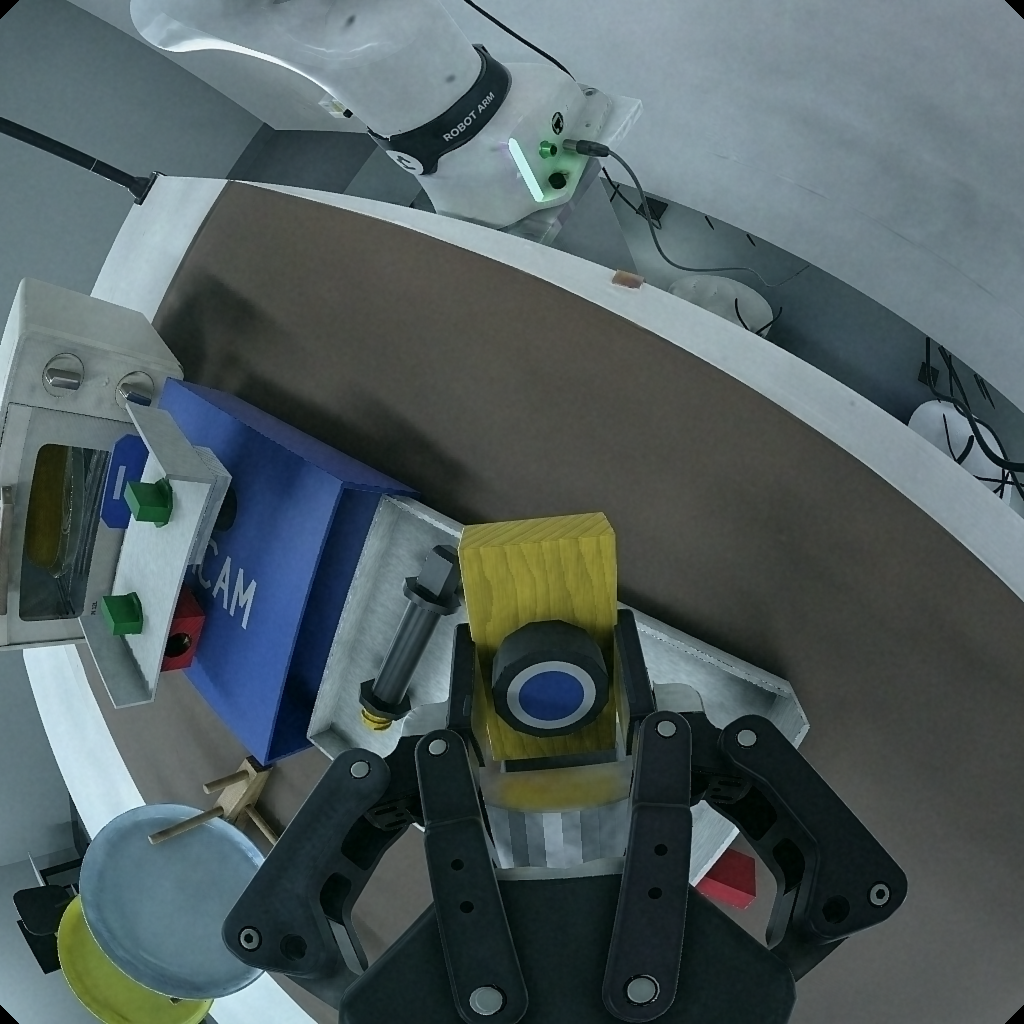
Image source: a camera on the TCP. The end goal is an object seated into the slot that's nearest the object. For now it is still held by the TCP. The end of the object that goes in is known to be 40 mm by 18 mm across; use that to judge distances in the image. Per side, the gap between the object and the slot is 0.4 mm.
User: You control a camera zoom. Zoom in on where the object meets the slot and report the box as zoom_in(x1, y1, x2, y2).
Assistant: zoom_in(420, 450, 800, 830)
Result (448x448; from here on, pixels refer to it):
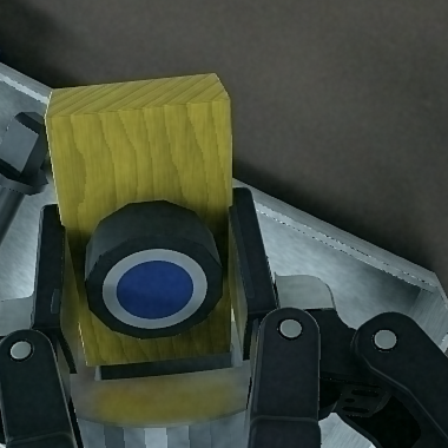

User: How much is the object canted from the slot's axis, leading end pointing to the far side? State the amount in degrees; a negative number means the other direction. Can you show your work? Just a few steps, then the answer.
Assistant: If it were straight, the object would be seen about 69° from end-on
It's seen about 45° from end-on
Its tail end leans 69 - 45 = 24° to the near side, so its leading end points to the far side
Answer: 24

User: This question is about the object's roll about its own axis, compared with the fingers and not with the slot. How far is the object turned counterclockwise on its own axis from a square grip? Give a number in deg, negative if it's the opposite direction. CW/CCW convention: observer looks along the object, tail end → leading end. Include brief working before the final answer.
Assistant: Across its leading end, its midline runs from (87, 345) to (225, 331)
Square in the fingers, that would run from (87, 343) to (226, 333)
So it's rolled about 2° counterclockwise
Answer: 2

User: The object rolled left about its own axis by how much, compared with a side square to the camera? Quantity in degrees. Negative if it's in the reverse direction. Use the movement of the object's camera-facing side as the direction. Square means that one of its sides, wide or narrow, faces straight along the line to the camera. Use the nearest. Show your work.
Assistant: Across its leading end, its midline runs from (87, 345) to (225, 331)
Square to the camera, that would run from (87, 344) to (225, 332)
So it's rolled about 1° right
Answer: -1

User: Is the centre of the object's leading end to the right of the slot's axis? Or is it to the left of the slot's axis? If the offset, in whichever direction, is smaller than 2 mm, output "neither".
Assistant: Left

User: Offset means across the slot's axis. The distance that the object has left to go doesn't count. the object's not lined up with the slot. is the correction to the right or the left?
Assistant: to the right

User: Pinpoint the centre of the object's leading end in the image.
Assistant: (156, 339)

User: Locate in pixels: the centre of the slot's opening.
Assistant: (167, 361)

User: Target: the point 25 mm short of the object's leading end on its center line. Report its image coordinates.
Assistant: (151, 273)

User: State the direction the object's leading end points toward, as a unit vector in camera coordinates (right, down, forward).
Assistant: [0.10, 0.95, 0.31]

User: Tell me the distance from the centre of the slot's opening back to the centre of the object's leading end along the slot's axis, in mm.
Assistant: 6.6

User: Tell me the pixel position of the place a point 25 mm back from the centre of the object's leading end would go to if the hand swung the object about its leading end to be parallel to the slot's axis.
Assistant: (150, 257)

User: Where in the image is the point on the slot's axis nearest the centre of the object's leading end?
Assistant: (165, 341)

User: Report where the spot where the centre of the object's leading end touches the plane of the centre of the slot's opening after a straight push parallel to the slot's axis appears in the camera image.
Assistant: (158, 360)
